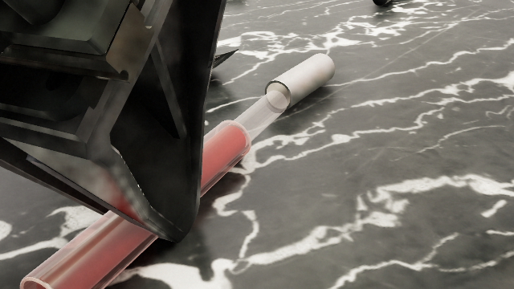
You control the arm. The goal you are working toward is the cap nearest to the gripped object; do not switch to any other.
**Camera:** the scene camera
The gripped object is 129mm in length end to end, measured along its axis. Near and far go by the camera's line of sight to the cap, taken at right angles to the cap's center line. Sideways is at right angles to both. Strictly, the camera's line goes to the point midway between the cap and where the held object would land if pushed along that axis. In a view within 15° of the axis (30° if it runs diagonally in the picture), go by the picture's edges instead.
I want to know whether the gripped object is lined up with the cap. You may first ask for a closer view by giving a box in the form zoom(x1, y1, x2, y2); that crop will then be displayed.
zoom(210, 50, 310, 150)
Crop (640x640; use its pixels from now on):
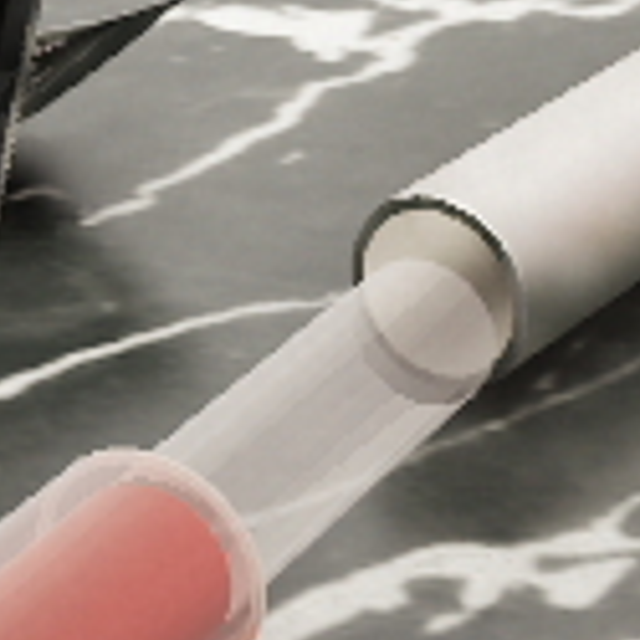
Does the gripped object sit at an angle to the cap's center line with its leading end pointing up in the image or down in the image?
Up
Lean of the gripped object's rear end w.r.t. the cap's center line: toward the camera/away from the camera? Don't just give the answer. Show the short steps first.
If it were straight, the gripped object would be seen about 40° from end-on
It's seen about 35° from end-on
Its rear end leans 40 - 35 = 5° toward the camera, so its leading end points away from the camera
Answer: Toward
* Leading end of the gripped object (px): (424, 332)
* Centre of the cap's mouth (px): (437, 293)
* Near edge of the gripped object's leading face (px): (479, 296)
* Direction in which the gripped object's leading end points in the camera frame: [0.46, -0.43, 0.77]
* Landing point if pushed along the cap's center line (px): (439, 322)
